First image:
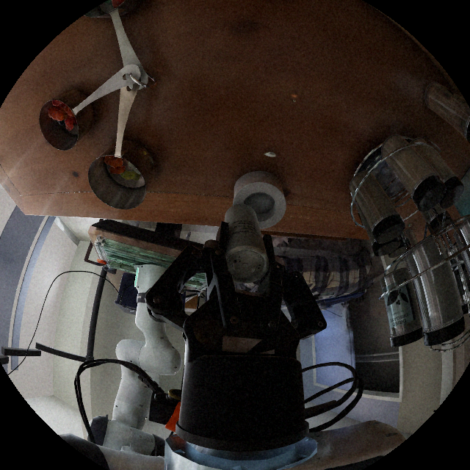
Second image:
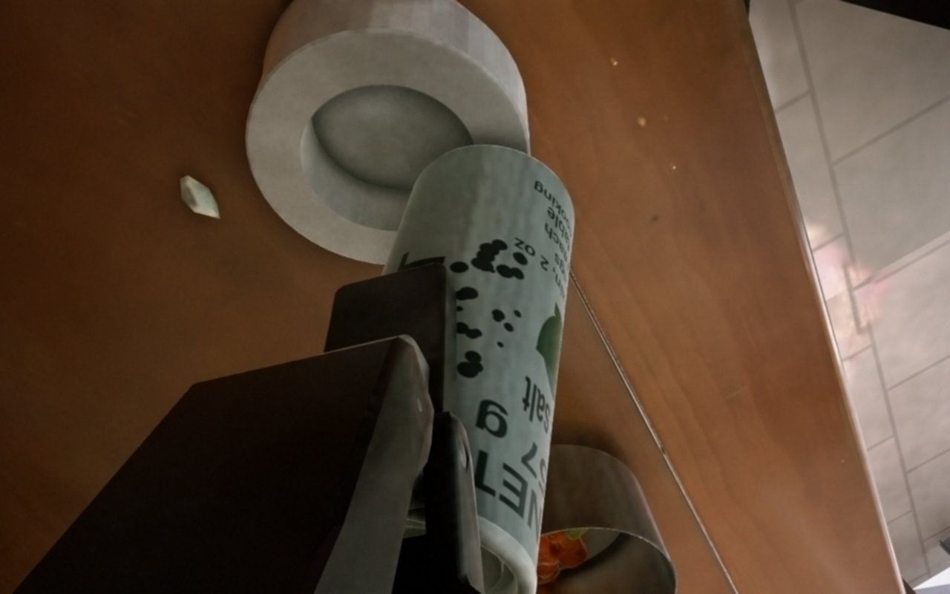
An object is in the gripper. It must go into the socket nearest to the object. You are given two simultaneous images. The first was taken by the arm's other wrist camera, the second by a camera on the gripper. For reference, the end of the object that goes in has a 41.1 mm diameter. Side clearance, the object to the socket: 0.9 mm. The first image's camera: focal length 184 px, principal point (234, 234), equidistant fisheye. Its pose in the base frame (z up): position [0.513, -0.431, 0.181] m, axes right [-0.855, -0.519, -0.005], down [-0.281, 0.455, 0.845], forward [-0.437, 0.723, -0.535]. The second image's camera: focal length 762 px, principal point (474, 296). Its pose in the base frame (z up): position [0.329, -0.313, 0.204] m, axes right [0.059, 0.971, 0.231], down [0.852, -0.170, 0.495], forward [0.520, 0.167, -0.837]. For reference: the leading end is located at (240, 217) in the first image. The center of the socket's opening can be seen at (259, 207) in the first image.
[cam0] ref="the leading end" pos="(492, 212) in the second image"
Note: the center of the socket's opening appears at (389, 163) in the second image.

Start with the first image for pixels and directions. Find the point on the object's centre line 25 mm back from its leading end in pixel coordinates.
(241, 227)
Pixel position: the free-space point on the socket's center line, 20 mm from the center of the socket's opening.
(259, 215)
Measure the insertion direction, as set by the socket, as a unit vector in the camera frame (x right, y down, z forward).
[0.09, -0.62, 0.78]
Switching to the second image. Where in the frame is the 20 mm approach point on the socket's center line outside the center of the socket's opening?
(382, 216)
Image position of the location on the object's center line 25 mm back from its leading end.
(475, 280)
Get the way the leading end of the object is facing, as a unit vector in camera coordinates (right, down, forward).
[0.16, -0.69, 0.71]
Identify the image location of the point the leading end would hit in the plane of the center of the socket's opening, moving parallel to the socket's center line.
(491, 201)
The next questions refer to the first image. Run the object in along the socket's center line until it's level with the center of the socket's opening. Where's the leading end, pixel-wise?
(240, 216)
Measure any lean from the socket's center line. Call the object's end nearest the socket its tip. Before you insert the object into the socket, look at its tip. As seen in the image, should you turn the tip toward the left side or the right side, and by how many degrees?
The right side, 6 degrees
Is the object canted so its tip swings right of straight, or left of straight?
Left
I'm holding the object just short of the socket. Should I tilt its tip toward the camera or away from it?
Toward the camera.
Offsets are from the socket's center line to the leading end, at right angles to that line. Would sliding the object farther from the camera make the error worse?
Yes
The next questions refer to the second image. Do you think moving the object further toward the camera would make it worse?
No
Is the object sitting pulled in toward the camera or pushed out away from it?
Pushed out away from the camera, 9.6 mm.
